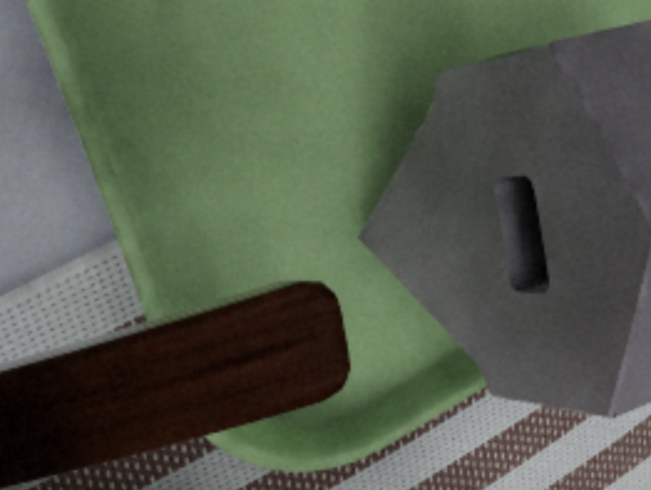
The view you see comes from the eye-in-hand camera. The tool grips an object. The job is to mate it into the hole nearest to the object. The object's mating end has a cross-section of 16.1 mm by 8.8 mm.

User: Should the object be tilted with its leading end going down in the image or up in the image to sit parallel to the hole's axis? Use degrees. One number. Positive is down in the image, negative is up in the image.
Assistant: +1
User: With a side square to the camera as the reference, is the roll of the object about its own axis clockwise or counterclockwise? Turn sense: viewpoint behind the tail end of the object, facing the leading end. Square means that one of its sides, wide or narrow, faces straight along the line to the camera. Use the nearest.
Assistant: Clockwise
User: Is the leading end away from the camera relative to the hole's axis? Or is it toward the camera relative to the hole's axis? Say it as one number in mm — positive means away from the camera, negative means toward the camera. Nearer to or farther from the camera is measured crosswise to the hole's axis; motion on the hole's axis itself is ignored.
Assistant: -5.8
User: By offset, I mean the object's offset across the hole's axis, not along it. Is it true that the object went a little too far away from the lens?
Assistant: No
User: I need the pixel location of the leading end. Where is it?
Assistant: (334, 330)
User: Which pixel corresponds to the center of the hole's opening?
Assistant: (521, 235)
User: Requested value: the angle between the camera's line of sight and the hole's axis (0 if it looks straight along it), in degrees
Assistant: 54°
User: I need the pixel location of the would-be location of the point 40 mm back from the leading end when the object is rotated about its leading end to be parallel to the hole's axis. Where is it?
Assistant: (48, 405)
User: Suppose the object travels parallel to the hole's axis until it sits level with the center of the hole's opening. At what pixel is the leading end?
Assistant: (552, 264)
